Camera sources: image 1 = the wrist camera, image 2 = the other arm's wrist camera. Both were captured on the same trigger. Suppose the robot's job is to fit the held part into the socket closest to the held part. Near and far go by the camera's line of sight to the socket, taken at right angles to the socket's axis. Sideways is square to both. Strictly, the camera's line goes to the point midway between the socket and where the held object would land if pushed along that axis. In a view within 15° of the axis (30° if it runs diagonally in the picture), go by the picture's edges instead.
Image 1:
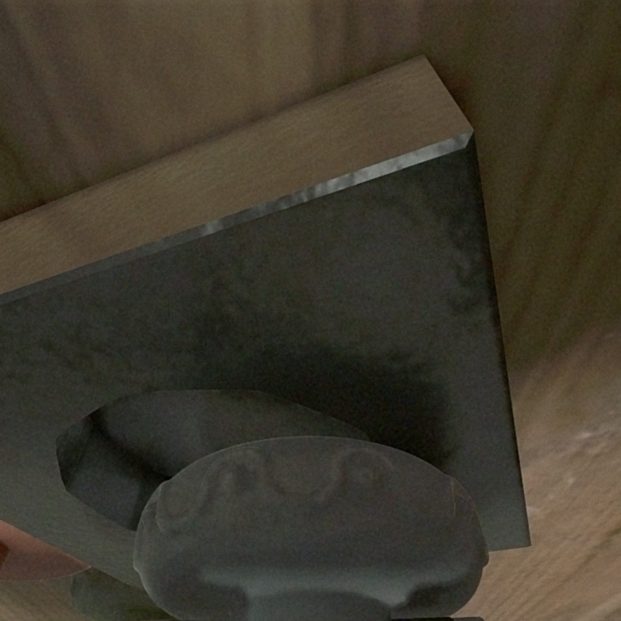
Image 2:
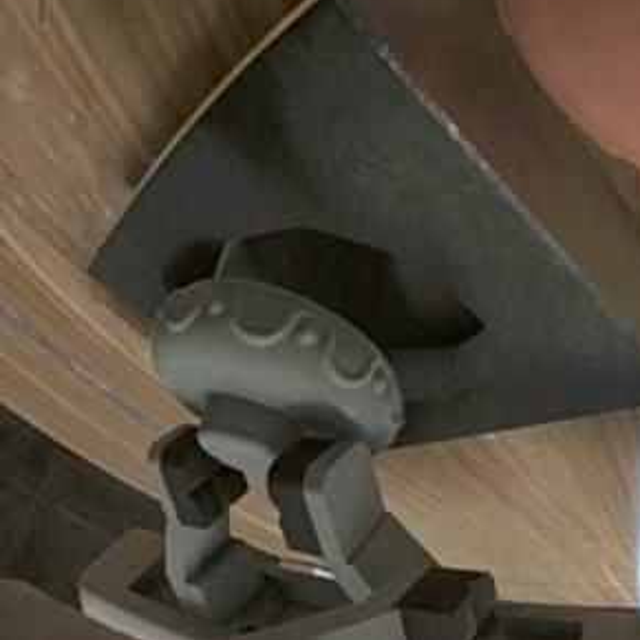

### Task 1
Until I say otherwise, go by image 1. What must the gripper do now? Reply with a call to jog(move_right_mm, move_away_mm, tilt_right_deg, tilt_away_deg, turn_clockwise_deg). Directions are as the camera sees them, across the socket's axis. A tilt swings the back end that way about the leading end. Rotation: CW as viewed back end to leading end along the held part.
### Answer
jog(-16.9, 2.0, 0, 0, 0)
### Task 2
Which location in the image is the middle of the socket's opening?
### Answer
x=227, y=488
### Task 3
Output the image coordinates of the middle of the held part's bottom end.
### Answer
x=310, y=506
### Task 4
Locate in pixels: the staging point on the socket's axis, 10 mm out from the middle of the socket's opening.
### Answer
x=219, y=539
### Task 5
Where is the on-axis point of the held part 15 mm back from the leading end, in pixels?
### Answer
x=310, y=593
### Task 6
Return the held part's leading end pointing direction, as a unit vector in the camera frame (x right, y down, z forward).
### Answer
[0.00, -0.68, 0.73]
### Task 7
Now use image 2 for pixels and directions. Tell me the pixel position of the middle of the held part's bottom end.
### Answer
x=285, y=349
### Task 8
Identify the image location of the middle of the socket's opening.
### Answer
x=347, y=331
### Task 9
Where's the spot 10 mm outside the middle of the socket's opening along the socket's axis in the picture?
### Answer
x=334, y=373
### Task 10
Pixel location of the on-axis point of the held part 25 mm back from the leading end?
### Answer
x=252, y=453
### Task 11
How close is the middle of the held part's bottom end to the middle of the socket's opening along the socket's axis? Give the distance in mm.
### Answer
3.7 mm
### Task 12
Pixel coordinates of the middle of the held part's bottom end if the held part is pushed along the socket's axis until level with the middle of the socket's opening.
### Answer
x=290, y=334
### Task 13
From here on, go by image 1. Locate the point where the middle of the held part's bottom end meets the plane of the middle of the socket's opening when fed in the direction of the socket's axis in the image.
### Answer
x=311, y=488
